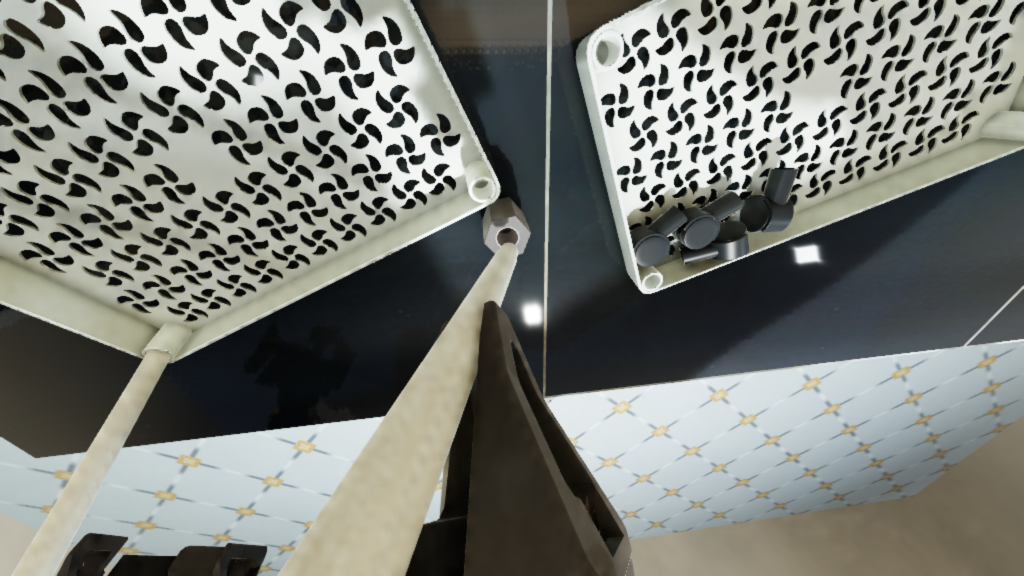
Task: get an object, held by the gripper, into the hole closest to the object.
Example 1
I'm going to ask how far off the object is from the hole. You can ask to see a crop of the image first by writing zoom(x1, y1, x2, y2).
zoom(460, 200, 560, 300)
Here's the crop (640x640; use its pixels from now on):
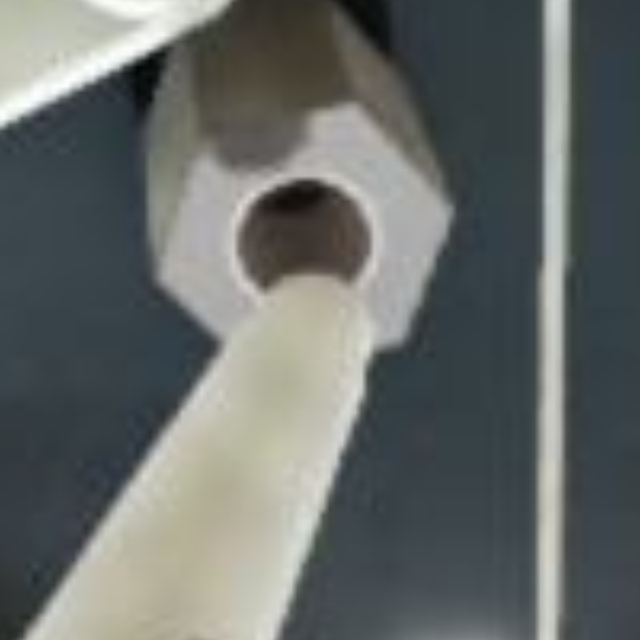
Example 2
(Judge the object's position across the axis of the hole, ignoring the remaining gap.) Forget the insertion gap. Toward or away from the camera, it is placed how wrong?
Too far away from the camera
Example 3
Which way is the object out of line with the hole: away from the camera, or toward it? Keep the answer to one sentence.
It is out of line away from the camera.
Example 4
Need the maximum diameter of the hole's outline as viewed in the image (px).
137 px
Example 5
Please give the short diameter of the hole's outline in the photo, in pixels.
126 px
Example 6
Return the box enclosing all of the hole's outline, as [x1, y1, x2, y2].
[236, 178, 372, 306]
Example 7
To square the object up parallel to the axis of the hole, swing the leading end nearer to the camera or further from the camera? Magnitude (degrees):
nearer, 14 degrees
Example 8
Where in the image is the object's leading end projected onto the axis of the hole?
(320, 311)
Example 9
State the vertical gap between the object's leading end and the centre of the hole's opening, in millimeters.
18.3 mm
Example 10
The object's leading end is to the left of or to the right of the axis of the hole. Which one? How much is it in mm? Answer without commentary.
left, 1.0 mm
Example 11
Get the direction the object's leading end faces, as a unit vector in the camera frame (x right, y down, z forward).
[0.11, -0.35, 0.93]
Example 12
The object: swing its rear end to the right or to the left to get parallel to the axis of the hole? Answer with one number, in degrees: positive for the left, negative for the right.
-10
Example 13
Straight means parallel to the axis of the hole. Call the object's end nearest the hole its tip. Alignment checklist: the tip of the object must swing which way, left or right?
left
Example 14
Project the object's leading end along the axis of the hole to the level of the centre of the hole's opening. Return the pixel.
(299, 260)
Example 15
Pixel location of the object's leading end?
(315, 329)
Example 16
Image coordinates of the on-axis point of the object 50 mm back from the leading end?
(241, 474)
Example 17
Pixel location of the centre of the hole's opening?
(304, 243)
